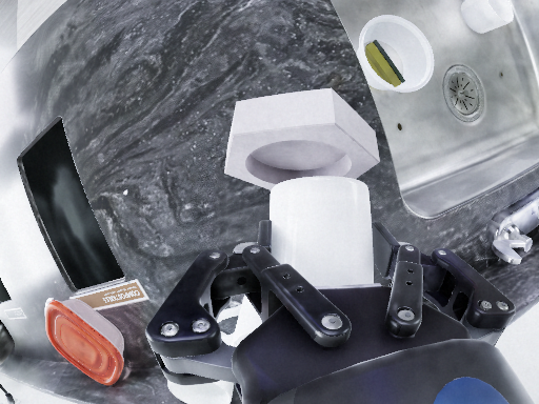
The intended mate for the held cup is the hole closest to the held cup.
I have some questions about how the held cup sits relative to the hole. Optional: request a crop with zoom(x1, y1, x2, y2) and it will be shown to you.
zoom(230, 130, 440, 340)
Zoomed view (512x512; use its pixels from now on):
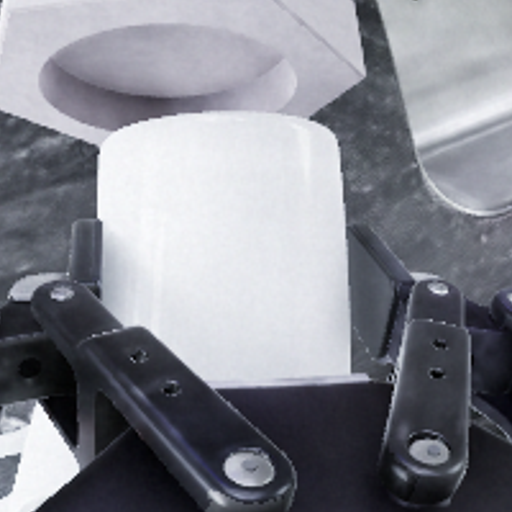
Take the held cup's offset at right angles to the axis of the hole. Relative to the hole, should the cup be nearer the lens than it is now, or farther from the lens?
Nearer
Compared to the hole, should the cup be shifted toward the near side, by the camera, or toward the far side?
Toward the near side, 11.9 mm.
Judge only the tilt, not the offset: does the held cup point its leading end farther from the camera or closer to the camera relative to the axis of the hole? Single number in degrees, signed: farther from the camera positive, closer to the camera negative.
-6
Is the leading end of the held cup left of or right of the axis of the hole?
Right
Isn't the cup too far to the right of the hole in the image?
Yes
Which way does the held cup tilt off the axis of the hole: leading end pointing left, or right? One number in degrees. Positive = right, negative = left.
-1
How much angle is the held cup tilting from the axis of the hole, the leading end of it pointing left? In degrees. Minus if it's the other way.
1
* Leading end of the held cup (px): [218, 143]
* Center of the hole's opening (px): [167, 90]
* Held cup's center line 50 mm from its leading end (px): [221, 325]
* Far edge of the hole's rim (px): [172, 137]
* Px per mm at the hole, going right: 3.7
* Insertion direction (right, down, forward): [0.04, -0.95, 0.30]
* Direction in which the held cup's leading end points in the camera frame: [0.01, -0.98, 0.19]
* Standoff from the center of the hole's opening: 10.7 mm
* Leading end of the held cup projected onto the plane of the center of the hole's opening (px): [217, 108]
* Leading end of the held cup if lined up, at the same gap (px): [167, 127]
